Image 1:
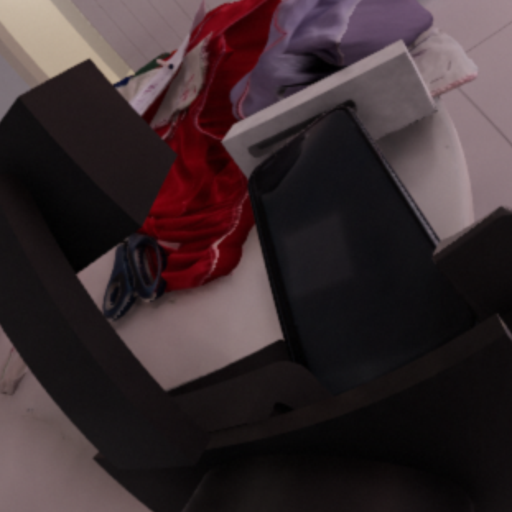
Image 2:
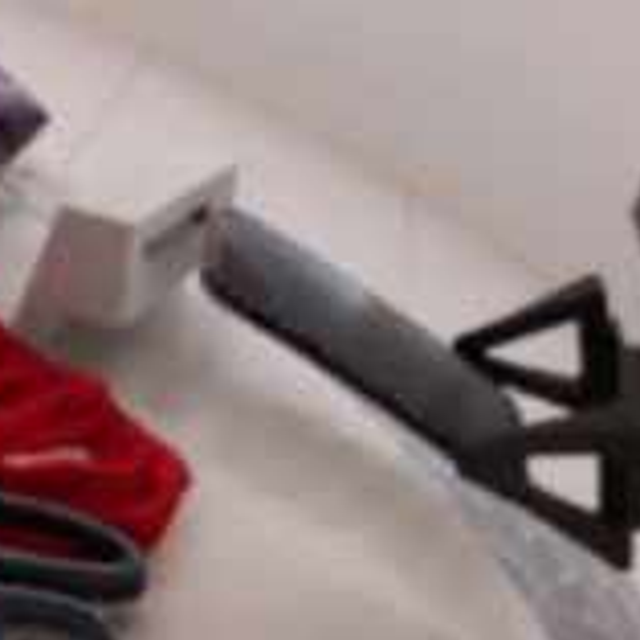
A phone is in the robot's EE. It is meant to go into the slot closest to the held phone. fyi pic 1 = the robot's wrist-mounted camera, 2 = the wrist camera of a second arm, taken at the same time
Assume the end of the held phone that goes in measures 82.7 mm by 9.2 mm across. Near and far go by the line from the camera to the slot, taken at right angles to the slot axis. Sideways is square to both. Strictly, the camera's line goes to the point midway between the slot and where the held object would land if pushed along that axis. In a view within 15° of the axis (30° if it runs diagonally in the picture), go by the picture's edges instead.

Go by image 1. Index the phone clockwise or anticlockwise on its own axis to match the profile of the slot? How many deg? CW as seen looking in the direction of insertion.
6° clockwise
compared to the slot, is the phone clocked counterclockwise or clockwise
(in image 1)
counterclockwise
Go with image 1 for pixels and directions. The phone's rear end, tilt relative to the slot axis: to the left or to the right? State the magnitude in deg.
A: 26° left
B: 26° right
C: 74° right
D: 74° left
B
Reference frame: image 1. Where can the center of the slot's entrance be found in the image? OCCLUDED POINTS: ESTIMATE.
[300, 131]
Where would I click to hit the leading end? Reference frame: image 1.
[295, 140]
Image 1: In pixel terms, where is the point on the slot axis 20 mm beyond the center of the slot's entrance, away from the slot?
[294, 146]
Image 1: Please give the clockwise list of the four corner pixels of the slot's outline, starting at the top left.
[246, 148], [351, 98], [359, 111], [254, 159]
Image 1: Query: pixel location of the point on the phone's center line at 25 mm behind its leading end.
[305, 165]
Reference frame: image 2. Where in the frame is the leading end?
[206, 242]
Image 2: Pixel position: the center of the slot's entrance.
[176, 232]
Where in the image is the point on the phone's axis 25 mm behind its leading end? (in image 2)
[260, 274]
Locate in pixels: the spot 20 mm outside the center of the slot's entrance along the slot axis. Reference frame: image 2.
[222, 247]
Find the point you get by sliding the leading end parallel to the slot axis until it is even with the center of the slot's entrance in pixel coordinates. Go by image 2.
[176, 232]
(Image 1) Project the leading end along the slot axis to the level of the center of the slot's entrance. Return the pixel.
[299, 131]
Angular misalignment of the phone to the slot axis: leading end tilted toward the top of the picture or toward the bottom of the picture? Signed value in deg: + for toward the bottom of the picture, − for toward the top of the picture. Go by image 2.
-13
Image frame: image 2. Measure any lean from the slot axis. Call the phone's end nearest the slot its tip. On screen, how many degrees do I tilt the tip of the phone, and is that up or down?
13°, down
